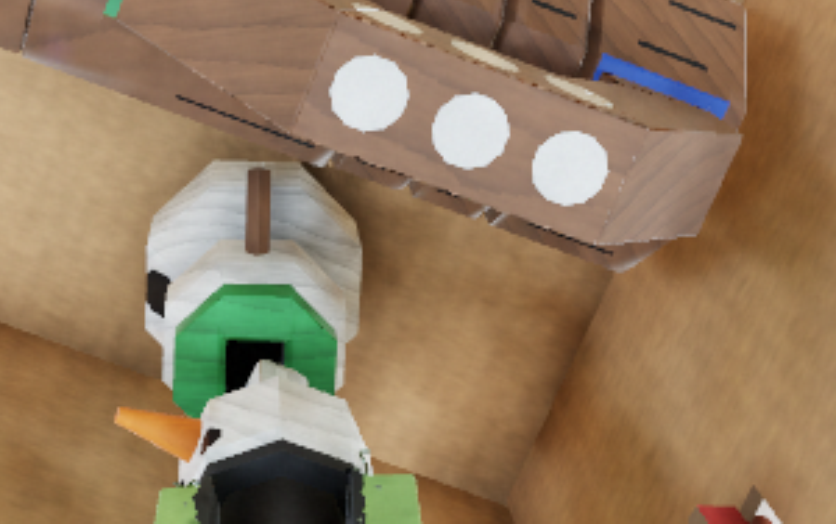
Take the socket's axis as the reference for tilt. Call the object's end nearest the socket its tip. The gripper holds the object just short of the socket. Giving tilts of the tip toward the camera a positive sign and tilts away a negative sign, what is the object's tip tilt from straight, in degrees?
+9°

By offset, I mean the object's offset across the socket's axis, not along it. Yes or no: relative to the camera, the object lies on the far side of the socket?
No

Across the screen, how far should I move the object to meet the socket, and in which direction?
2.5 mm to the left

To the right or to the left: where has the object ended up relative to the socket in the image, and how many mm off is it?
To the right, 2.5 mm

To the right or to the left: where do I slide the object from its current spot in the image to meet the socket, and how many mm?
To the left, 2.5 mm

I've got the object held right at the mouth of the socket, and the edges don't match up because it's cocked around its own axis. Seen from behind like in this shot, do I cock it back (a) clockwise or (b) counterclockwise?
b
